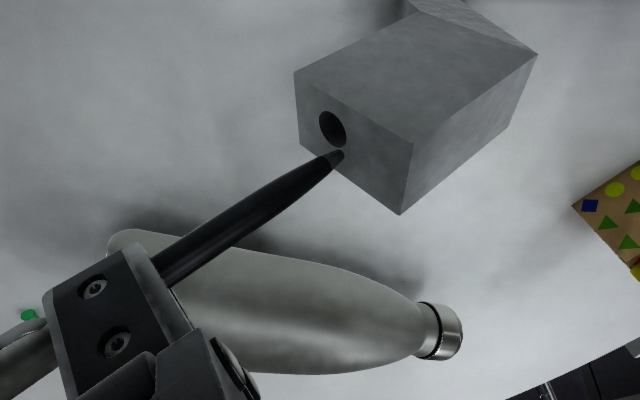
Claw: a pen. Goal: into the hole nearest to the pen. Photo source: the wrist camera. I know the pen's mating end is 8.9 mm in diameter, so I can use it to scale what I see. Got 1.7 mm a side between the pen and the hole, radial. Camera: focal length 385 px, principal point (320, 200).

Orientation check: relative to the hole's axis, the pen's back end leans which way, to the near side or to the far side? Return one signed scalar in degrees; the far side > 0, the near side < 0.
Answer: 1
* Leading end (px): (341, 153)
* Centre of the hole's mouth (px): (332, 129)
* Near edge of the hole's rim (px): (341, 123)
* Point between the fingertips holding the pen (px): (109, 291)
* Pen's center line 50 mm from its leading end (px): (197, 248)
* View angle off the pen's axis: 59°
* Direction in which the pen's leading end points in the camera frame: [0.74, -0.52, 0.42]
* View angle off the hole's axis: 58°
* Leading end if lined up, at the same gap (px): (327, 132)
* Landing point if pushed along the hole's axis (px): (346, 150)
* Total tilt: 1°
